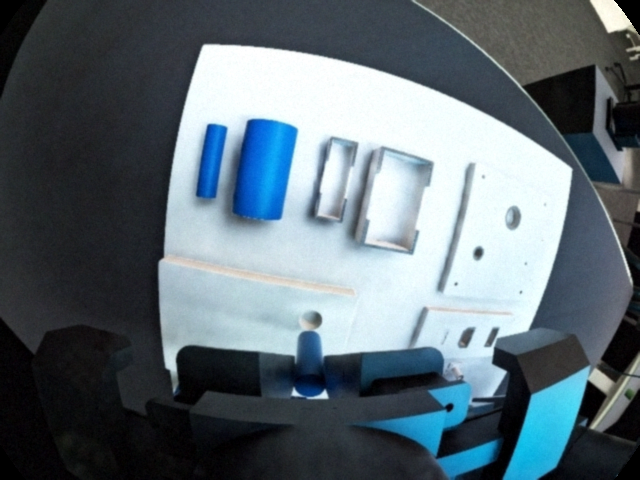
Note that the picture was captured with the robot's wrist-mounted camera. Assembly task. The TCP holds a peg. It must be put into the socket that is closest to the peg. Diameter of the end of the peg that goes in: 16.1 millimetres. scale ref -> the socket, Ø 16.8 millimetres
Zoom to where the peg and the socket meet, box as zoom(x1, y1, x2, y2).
zoom(230, 270, 380, 420)
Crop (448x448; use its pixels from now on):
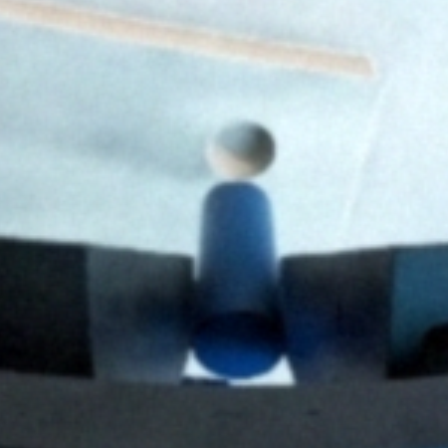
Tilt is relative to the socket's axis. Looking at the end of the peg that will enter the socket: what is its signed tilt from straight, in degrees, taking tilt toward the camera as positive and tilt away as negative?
-5°
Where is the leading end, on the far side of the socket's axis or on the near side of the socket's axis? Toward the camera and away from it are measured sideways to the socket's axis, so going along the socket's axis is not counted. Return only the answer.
far side
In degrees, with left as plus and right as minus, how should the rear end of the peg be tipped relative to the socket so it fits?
-2°
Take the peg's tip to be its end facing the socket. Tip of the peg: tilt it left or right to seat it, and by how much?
Left by 2°
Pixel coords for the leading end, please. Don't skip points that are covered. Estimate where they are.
(236, 210)
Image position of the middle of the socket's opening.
(241, 151)
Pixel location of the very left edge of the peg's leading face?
(201, 212)
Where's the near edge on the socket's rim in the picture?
(238, 120)
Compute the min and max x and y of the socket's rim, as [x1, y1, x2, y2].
[206, 121, 275, 179]
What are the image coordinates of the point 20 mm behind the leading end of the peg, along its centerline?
(237, 257)
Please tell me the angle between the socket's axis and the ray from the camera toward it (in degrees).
30
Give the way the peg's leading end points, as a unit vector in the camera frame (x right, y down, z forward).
[-0.04, -0.13, 0.99]
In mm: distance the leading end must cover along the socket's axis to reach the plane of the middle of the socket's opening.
19.5 mm
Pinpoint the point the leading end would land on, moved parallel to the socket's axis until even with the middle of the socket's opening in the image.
(233, 166)
